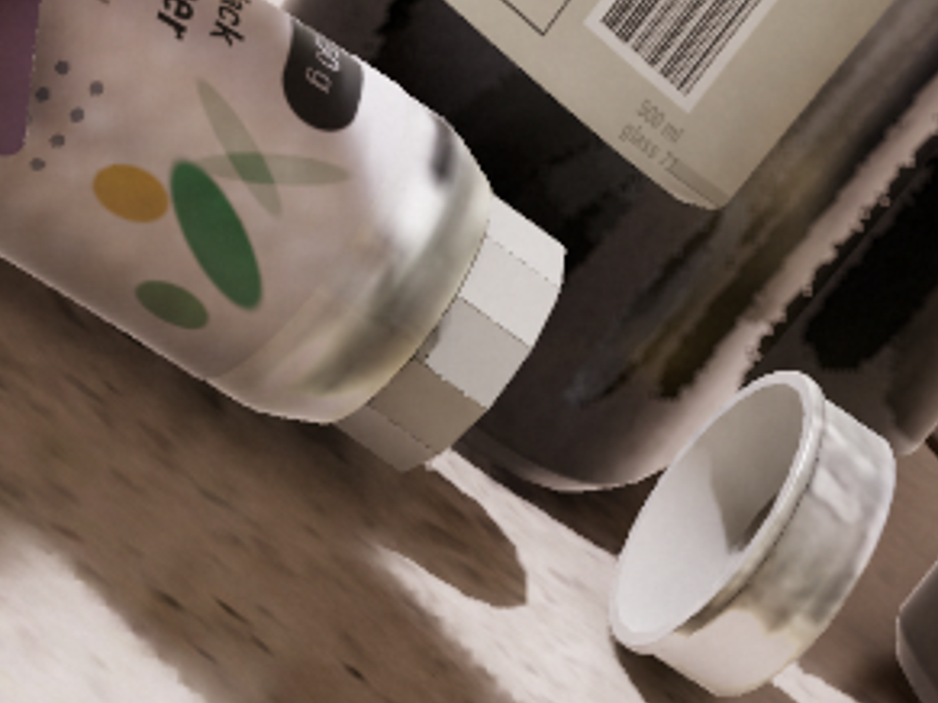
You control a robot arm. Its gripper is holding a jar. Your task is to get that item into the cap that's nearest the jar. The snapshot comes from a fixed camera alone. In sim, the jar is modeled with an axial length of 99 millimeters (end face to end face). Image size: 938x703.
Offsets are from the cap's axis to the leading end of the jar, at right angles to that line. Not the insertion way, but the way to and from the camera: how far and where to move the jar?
2.4 mm closer to the camera
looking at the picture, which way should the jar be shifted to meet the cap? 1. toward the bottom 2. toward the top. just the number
2
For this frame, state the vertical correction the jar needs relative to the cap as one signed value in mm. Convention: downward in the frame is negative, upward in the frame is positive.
+1.3 mm
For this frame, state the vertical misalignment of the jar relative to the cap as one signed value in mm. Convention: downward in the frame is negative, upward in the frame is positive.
-1.3 mm
